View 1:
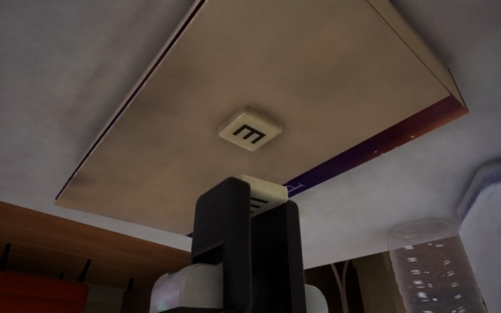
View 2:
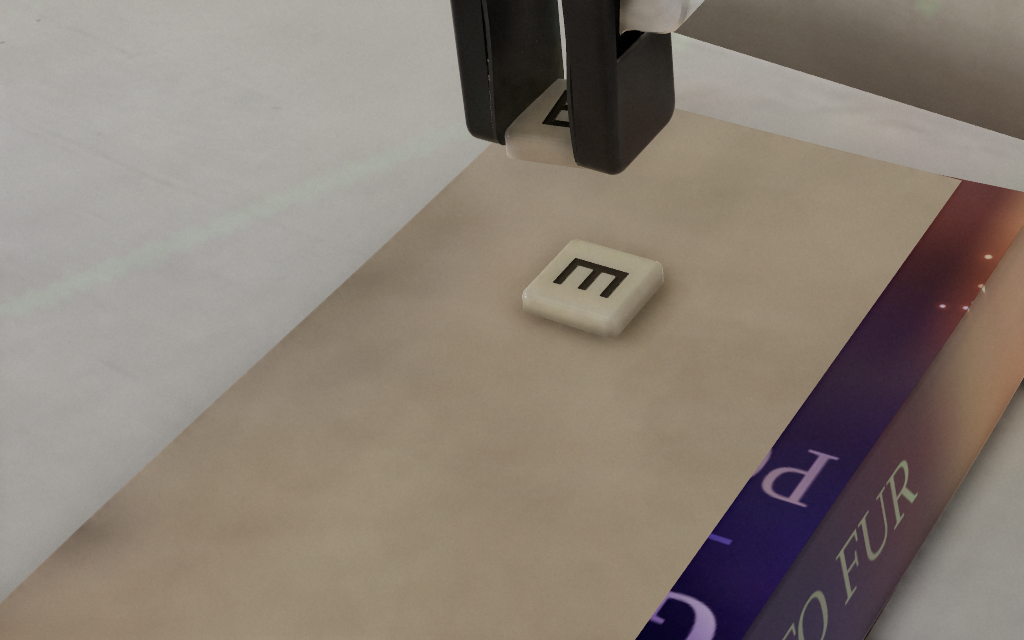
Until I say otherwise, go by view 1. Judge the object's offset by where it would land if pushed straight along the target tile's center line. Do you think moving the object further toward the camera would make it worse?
Yes
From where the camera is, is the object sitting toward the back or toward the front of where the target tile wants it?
front
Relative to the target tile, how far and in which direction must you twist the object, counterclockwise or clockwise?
Twist it 10° clockwise.
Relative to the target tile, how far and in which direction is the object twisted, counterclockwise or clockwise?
It's twisted 10° counterclockwise.
